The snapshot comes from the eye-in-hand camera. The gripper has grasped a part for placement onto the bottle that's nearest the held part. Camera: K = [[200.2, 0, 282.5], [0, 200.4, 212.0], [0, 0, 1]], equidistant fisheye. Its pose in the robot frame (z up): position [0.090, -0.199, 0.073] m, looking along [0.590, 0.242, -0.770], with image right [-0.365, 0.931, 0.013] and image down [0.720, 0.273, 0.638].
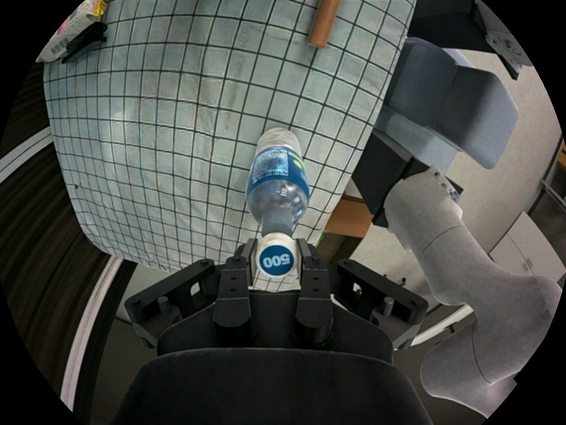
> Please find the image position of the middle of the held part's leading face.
[276, 251]
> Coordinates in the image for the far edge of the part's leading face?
[276, 268]
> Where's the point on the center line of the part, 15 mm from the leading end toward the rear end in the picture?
[276, 259]
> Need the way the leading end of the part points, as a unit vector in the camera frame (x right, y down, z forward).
[-0.02, -0.22, 0.98]
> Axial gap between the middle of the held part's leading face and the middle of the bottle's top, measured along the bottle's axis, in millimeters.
9.6 mm
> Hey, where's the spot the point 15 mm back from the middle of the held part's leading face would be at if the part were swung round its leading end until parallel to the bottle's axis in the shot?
[276, 266]
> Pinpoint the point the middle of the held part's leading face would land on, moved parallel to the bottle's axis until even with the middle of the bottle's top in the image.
[276, 242]
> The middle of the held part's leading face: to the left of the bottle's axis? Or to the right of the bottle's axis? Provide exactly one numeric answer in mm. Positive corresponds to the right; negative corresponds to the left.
0.0
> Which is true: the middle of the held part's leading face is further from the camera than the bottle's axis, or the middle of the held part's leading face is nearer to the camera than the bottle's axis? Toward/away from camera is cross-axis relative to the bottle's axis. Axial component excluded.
further
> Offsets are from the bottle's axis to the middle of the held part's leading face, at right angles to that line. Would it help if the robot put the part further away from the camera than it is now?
No
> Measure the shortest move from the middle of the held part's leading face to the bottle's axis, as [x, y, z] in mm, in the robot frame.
[-8.6, -3.1, 0.0]
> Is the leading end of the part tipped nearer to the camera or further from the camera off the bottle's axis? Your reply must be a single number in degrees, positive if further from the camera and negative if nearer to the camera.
27
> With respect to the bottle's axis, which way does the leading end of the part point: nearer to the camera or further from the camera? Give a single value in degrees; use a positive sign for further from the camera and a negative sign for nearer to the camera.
27
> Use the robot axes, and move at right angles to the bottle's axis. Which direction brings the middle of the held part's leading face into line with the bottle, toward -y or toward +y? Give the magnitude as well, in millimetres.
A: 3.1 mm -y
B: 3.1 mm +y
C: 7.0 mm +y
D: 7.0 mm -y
A
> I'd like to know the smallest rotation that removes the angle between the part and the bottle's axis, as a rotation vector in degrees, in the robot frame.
[-9, 25, 0]
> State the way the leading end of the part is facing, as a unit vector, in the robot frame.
[0.43, 0.16, -0.89]
